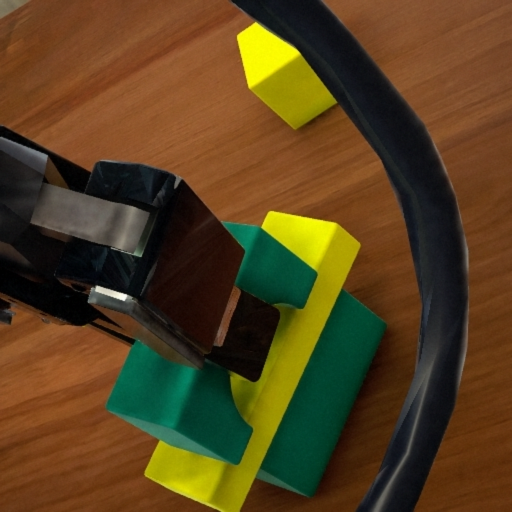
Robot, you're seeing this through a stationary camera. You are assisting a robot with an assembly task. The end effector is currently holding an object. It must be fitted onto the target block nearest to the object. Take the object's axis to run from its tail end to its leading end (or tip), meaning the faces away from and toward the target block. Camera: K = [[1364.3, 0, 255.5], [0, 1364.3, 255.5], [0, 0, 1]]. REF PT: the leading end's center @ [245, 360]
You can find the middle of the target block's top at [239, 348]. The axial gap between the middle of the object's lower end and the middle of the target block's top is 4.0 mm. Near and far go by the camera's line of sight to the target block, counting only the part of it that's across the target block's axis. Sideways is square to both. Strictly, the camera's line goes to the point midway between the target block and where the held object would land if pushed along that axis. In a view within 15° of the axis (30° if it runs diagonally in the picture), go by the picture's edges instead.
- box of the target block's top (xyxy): [140, 208, 338, 503]
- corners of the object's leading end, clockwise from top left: [249, 262], [320, 272], [240, 467], [170, 446]
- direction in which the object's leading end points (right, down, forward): [0.59, 0.45, 0.67]
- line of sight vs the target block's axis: 46°
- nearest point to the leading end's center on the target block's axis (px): [231, 342]
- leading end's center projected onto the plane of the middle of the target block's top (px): [253, 365]
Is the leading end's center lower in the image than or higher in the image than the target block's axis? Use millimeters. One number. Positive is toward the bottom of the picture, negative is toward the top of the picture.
1.9
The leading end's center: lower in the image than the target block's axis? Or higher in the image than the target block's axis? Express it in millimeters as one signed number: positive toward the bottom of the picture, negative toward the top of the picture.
1.9
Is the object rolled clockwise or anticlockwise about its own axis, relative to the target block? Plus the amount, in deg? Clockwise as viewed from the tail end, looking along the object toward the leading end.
anticlockwise, 3°
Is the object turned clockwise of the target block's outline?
No.
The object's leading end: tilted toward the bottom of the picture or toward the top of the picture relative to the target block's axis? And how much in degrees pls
0°
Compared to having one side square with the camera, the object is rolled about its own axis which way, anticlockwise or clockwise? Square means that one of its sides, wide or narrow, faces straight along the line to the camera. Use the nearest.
anticlockwise
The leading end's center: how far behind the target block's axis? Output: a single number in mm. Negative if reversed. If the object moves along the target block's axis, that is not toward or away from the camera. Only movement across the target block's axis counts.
-8.9
